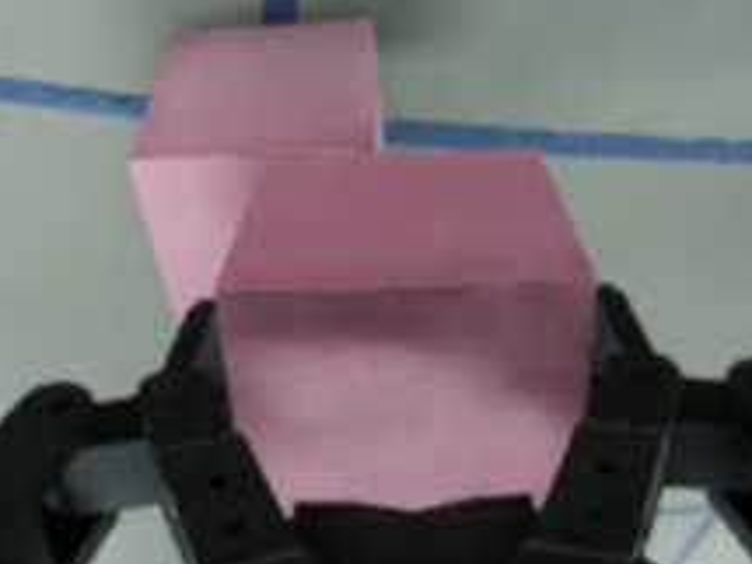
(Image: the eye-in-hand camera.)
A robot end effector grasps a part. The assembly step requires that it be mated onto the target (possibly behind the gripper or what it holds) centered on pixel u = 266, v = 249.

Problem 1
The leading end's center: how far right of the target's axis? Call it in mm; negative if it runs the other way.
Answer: 32.6
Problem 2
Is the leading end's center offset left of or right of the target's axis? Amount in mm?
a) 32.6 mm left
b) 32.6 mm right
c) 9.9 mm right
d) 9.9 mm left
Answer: b
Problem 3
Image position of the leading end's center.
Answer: [404, 270]
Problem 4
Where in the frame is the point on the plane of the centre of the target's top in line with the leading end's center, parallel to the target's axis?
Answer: [402, 219]
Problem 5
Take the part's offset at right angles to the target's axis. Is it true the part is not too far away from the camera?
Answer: Yes
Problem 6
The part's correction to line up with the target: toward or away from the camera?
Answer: Away
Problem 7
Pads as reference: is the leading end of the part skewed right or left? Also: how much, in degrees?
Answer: 0.1° right
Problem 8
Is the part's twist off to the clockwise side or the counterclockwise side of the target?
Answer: clockwise
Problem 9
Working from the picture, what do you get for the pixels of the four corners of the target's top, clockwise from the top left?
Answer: [124, 158], [375, 146], [393, 322], [178, 329]
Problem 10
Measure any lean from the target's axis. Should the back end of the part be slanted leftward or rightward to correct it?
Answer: It should be slanted rightward.
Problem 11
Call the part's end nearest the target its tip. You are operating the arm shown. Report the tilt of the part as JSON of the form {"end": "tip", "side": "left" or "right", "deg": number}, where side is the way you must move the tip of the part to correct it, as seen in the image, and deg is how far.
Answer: {"end": "tip", "side": "left", "deg": 2.3}
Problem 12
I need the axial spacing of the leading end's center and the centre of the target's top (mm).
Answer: 17.2
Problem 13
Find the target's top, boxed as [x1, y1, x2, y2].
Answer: [124, 146, 393, 329]
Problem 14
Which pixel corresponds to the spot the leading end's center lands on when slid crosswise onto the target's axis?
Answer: [259, 299]
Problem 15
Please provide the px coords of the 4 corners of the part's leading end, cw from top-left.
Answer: [263, 155], [538, 145], [531, 366], [284, 374]
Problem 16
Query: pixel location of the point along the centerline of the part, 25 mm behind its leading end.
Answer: [406, 329]
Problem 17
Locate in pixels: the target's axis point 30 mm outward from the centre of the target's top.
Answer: [254, 340]
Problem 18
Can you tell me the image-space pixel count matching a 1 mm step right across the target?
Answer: 4.1
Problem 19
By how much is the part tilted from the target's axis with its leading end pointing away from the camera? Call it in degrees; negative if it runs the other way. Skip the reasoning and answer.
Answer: 16.3
